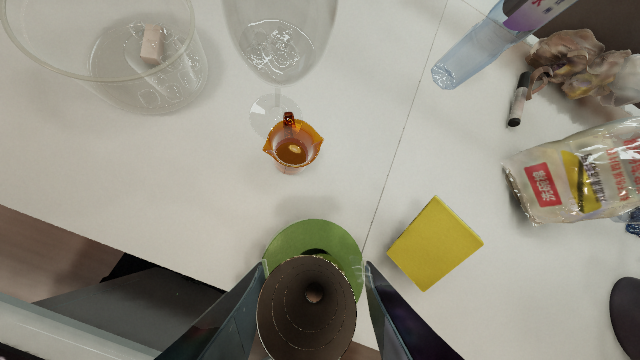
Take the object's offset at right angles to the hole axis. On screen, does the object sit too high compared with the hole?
No

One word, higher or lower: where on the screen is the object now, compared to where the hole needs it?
lower

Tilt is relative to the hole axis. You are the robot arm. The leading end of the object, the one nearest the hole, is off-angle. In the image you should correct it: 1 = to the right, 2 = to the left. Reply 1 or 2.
2

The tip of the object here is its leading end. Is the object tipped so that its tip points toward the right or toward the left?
Its tip points toward the right.

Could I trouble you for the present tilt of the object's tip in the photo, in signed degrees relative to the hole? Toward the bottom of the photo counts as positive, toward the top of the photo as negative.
+11.0°

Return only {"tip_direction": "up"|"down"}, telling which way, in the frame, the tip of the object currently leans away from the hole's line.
{"tip_direction": "down"}

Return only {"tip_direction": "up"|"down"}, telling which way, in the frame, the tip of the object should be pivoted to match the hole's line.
{"tip_direction": "up"}

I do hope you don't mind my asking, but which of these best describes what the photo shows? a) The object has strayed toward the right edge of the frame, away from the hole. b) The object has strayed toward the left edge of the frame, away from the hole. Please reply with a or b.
a
